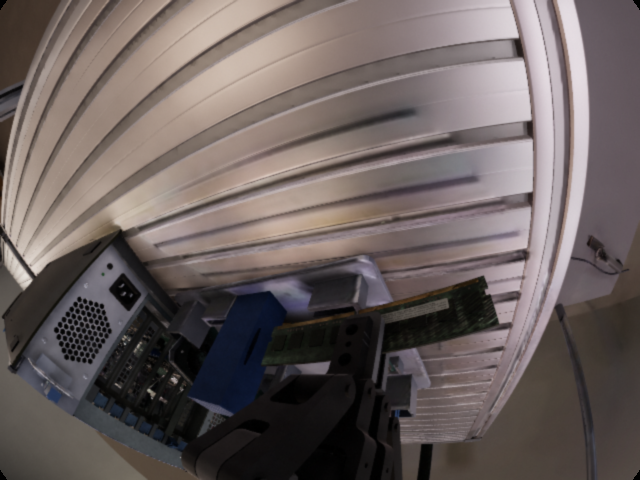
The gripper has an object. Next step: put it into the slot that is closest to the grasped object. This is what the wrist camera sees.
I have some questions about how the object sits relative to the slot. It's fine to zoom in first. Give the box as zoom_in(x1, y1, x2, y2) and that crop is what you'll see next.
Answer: zoom_in(200, 210, 470, 480)
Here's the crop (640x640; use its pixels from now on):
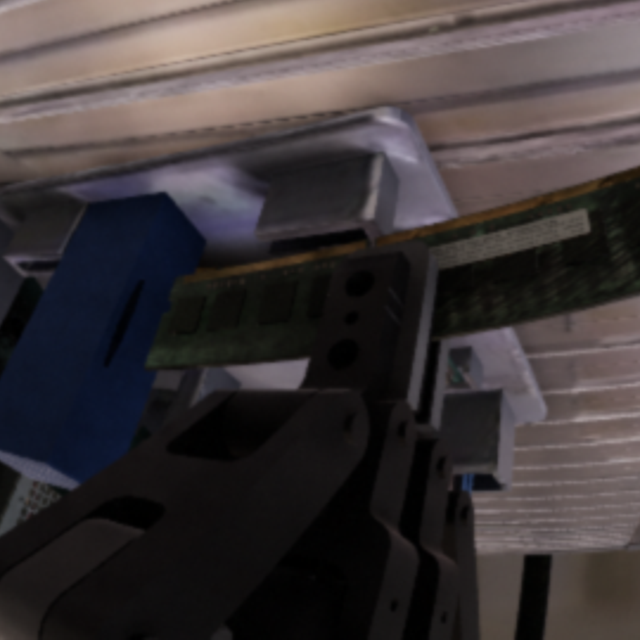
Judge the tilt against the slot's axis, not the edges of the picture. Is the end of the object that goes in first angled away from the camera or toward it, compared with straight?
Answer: away
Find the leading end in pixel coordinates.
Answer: (162,322)
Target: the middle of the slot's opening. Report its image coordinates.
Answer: (124,320)
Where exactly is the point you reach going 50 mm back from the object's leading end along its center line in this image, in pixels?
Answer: (323,299)
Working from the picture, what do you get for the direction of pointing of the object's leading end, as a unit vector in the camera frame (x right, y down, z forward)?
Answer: [-0.85, 0.31, 0.43]
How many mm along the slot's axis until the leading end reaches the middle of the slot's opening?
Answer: 14.1 mm
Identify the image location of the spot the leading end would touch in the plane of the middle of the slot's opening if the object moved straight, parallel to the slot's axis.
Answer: (124,322)
